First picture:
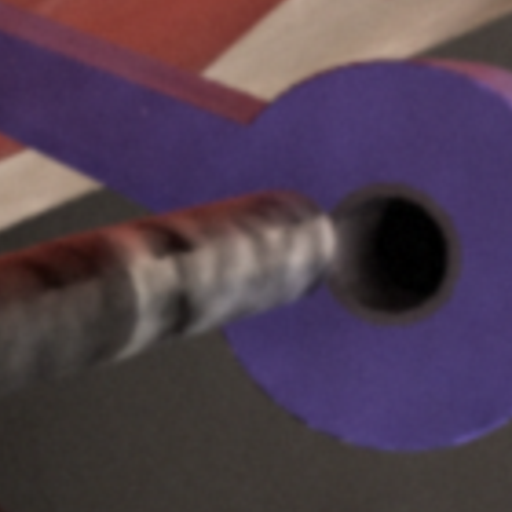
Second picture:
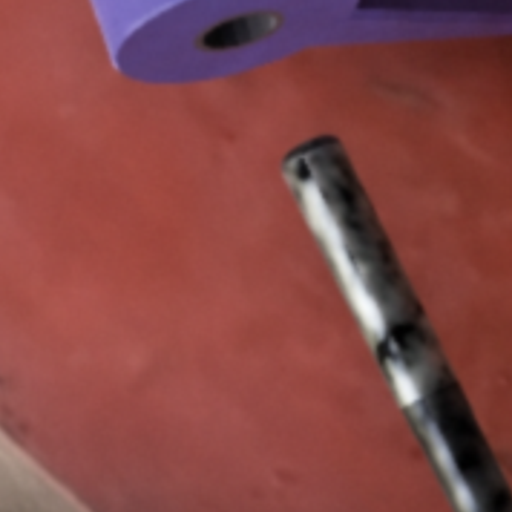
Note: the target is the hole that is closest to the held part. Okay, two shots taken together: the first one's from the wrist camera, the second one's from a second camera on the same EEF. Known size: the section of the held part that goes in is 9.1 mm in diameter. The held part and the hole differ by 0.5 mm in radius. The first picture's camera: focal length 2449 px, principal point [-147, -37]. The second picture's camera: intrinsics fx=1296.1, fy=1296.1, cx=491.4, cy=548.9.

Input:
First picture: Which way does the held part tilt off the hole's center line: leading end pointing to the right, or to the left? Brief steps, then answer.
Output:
Leading end at [289, 243]
30 mm back along its center line: [128, 288]
If it were straight, that would be at [179, 269]
The difference has a component of 52.8 px to the left
At about 13.33 px/mm, that's 52.8 / 13.33 = 4.0 mm
Its back end leans asin(4.0 / 30) = 8° that way, so its leading end points to the right
Answer: Right
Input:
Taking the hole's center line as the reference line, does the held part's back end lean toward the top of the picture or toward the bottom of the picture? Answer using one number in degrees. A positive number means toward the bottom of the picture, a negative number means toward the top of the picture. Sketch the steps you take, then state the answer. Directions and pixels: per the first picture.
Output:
Leading end at [289, 243]
30 mm back along its center line: [128, 288]
If it were straight, that would be at [179, 269]
The difference has a component of 21.4 px toward the bottom of the picture
At about 13.97 px/mm, that's 21.4 / 13.97 = 1.5 mm
Its back end leans asin(1.5 / 30) = 3° that way, so its leading end points toward the top of the picture
Answer: 3
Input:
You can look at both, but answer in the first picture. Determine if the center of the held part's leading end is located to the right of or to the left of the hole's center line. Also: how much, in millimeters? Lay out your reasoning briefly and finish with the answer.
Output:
Leading end at [289, 243], hole at [389, 254]
Gap along the axis ≈ 16.3 mm
Pushed straight in, it lands at [337, 231]
Its miss has a component of 51.0 px to the left
Scale that way ≈ 11.27 px/mm
Offset = 51.0 / 11.27 = 4.5 mm
Answer: 4.5 mm left
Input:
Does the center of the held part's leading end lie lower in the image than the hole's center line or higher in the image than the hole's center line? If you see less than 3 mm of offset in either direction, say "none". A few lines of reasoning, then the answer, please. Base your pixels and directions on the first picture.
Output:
Leading end at [289, 243], hole at [389, 254]
Gap along the axis ≈ 16.3 mm
Pushed straight in, it lands at [337, 231]
Its miss has a component of 21.2 px toward the top of the picture
Scale that way ≈ 11.38 px/mm
Offset = 21.2 / 11.38 = 1.9 mm
Answer: none
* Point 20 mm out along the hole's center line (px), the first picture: [332, 271]
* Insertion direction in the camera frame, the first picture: [0.42, 0.04, 0.90]
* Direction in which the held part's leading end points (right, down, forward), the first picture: [0.54, -0.01, 0.84]
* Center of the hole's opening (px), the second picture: [239, 31]
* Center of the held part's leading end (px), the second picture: [307, 147]
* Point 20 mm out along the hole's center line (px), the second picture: [288, 177]
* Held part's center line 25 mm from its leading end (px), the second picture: [389, 313]
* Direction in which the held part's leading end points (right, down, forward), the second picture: [-0.44, -0.89, -0.09]
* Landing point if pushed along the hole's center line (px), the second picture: [268, 31]
